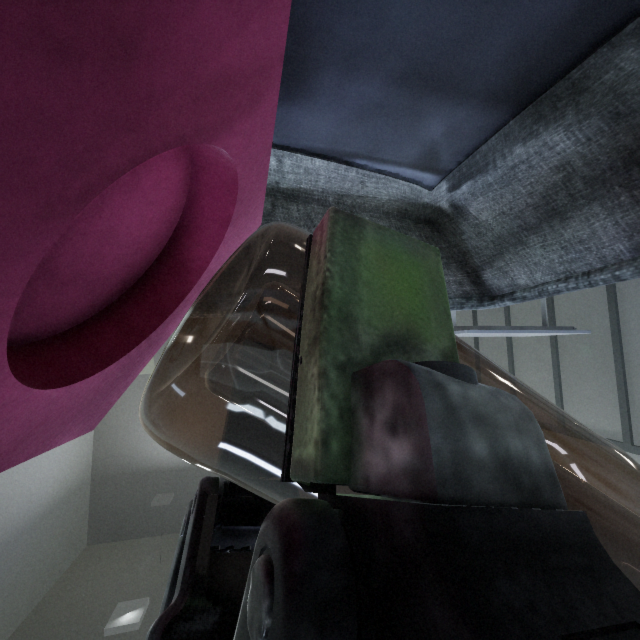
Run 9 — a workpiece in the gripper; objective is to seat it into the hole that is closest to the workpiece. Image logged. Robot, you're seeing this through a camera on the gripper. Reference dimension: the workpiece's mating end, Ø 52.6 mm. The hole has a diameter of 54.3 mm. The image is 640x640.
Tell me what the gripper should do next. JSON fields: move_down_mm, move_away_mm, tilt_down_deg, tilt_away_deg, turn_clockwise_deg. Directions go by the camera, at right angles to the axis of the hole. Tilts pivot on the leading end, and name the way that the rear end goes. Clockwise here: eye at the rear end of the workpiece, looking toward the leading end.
{"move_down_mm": -0.5, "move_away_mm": -2.8, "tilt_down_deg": 3, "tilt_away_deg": -1, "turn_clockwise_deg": 0}
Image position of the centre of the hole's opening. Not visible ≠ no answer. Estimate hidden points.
[157, 273]
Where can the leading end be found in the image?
[211, 313]
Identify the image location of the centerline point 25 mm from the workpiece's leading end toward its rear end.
[307, 371]
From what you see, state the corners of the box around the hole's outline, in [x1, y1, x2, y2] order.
[6, 143, 238, 388]
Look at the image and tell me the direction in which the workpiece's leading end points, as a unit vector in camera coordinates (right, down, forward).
[-0.83, -0.54, -0.16]
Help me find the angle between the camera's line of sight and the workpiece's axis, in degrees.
81
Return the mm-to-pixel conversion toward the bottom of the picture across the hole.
5.0
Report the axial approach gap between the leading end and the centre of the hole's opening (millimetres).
13
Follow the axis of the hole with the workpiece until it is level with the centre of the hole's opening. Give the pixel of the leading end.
[160, 278]
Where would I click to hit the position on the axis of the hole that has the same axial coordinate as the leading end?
[211, 309]
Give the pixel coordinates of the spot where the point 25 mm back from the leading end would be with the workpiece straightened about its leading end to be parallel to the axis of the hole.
[305, 376]
